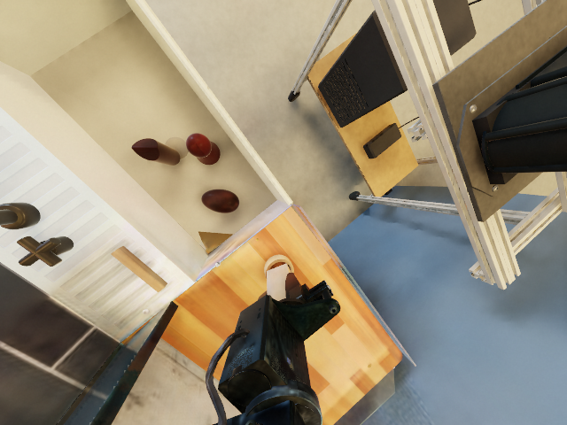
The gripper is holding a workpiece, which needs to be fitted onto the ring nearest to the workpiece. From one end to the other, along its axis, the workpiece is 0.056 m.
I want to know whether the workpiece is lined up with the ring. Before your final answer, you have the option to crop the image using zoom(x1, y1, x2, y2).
zoom(240, 230, 340, 330)
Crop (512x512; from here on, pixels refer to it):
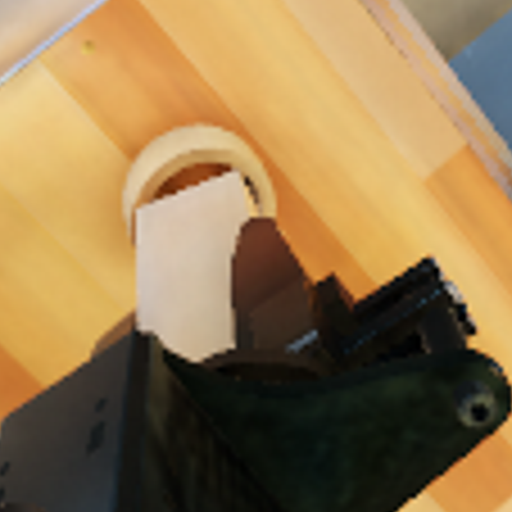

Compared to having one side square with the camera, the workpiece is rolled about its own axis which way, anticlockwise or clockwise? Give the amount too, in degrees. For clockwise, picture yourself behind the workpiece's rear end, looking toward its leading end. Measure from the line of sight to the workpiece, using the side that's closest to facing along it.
anticlockwise, 13.8°

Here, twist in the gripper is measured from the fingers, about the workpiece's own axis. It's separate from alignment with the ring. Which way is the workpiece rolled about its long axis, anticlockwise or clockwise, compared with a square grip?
clockwise

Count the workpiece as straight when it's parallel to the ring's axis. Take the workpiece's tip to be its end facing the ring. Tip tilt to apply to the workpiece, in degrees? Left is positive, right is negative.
+8.3°

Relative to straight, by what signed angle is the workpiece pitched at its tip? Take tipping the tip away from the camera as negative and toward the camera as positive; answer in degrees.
+4.5°

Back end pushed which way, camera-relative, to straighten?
Toward the camera.
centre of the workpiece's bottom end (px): (207, 233)
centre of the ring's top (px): (204, 218)
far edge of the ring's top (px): (228, 279)
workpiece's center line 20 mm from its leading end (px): (215, 287)
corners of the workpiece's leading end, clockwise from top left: (134, 208), (238, 167), (277, 257), (177, 296)
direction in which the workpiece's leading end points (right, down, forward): [-0.11, -0.29, 0.95]
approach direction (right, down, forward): [-0.22, -0.17, 0.96]
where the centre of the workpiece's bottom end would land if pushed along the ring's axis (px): (201, 218)
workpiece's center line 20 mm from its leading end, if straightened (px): (224, 277)
